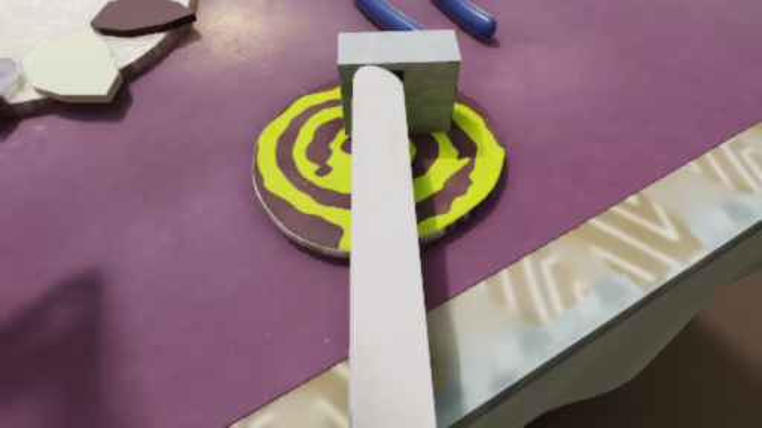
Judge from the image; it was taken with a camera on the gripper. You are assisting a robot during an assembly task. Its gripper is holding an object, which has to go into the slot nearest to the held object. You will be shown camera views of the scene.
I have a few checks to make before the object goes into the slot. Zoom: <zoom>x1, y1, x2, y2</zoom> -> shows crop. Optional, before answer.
<zoom>300, 30, 480, 210</zoom>
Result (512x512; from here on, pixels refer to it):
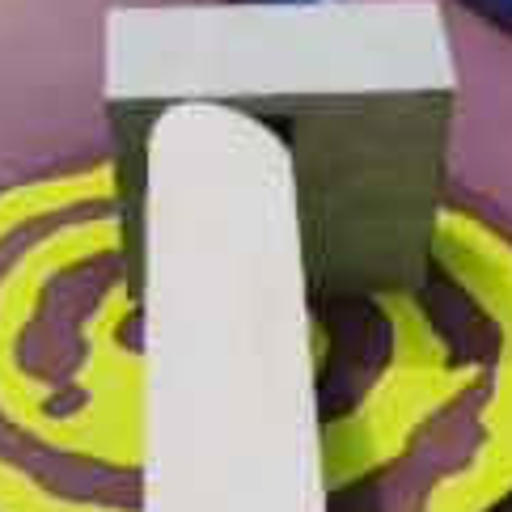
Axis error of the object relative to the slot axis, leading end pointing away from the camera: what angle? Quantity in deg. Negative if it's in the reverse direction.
1
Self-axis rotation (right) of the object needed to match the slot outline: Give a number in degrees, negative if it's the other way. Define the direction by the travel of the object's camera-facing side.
-20
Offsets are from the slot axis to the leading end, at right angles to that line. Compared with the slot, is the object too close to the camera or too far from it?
Too close
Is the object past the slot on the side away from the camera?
No
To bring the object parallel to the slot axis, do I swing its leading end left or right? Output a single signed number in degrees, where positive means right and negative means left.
0
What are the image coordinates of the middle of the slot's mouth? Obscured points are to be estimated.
(221, 132)
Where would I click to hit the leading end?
(218, 117)
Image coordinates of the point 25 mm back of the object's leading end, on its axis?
(223, 234)
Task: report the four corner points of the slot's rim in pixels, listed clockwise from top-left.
(146, 119), (296, 114), (295, 146), (149, 150)
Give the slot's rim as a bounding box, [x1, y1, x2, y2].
[146, 114, 296, 150]
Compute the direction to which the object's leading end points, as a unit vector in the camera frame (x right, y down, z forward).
[-0.03, -0.79, 0.61]
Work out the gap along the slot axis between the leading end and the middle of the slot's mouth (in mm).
1.0
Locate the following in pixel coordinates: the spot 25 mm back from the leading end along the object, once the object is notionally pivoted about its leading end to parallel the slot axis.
(224, 236)
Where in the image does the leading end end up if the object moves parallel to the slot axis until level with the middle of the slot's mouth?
(218, 113)
